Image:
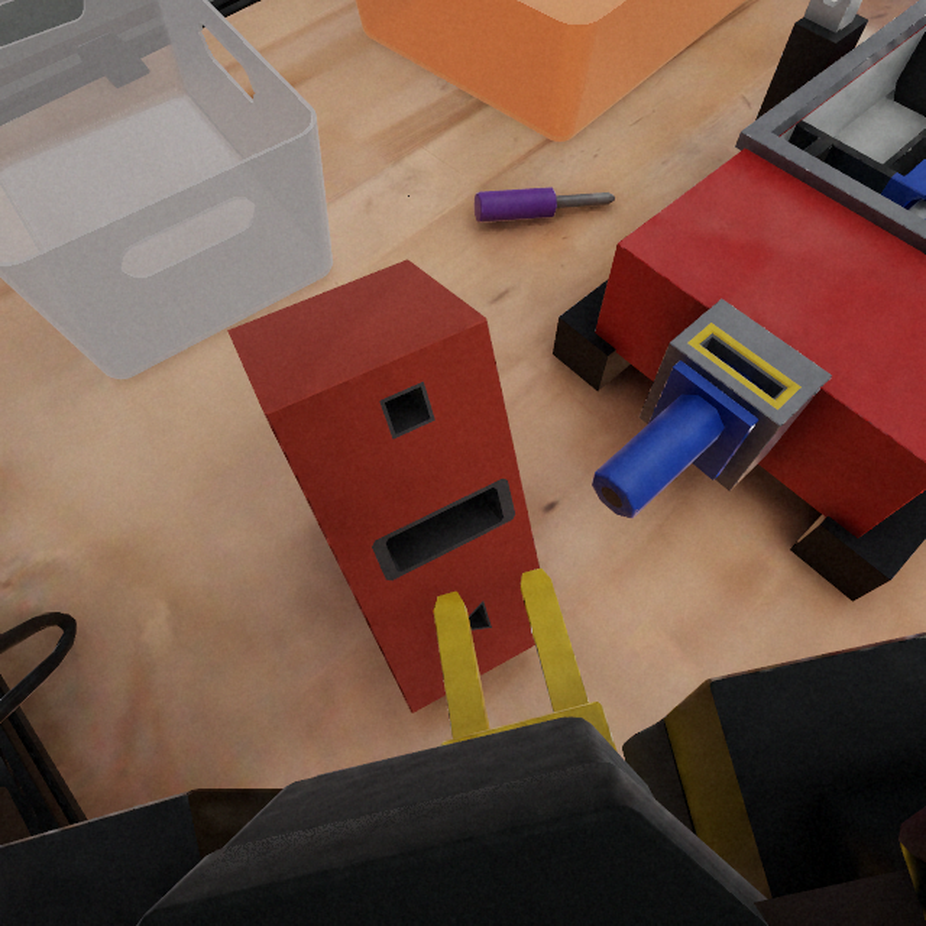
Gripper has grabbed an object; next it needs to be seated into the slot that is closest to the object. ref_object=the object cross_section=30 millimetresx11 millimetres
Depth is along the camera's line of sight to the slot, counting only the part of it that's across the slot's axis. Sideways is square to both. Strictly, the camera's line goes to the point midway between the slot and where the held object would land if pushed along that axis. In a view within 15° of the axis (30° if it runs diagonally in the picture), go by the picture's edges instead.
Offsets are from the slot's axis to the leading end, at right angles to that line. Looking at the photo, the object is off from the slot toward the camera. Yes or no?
Yes
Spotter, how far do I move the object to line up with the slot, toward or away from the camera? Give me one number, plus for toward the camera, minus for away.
-5.8 mm
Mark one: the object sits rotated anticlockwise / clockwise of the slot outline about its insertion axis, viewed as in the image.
anticlockwise
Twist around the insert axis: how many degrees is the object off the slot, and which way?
3°, counterclockwise
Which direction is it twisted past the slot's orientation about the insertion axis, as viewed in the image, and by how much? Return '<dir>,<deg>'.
counterclockwise,3
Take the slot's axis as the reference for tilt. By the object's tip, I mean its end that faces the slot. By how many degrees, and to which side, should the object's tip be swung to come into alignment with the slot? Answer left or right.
19 degrees, left
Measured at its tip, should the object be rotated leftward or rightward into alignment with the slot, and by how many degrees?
Leftward, 19°
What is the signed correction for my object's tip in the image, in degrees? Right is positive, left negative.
-19°
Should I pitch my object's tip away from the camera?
Yes.
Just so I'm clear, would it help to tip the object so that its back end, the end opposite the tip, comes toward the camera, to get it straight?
Yes
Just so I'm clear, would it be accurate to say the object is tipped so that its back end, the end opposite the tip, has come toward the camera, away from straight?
No
